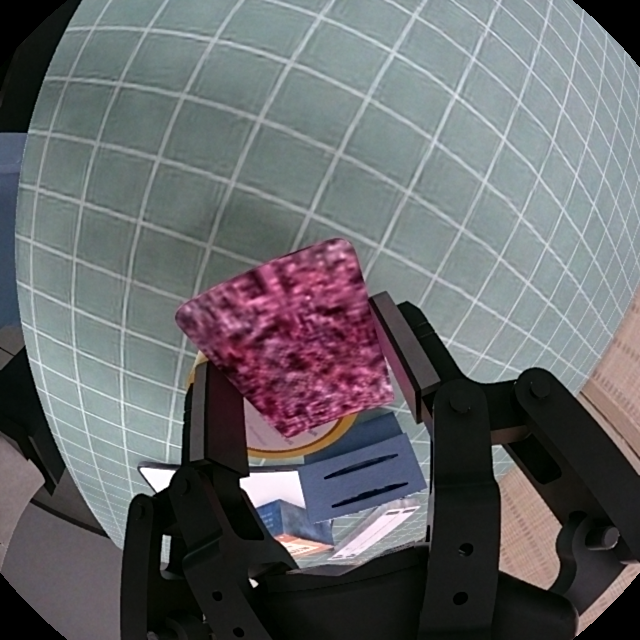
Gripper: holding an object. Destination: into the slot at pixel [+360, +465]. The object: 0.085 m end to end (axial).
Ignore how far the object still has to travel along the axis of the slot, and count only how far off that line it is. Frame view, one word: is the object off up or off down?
up
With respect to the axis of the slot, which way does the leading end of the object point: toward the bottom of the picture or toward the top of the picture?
Down
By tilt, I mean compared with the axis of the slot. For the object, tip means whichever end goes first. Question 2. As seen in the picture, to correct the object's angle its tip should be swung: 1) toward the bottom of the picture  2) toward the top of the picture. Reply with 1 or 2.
2
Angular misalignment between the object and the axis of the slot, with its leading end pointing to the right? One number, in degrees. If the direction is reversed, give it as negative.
4.4
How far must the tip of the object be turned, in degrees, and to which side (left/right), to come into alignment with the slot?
4.4 degrees, left
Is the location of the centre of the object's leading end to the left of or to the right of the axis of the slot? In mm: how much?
1 mm right
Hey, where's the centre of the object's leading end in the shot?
(339, 419)
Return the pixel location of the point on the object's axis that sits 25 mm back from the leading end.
(323, 393)
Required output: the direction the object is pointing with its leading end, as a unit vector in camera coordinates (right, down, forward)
[0.32, 0.70, 0.64]
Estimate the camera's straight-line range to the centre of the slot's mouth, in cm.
21.3 cm
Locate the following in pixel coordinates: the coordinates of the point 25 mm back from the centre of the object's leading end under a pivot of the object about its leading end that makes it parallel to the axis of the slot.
(327, 400)
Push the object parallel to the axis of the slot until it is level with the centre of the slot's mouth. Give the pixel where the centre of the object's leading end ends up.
(360, 451)
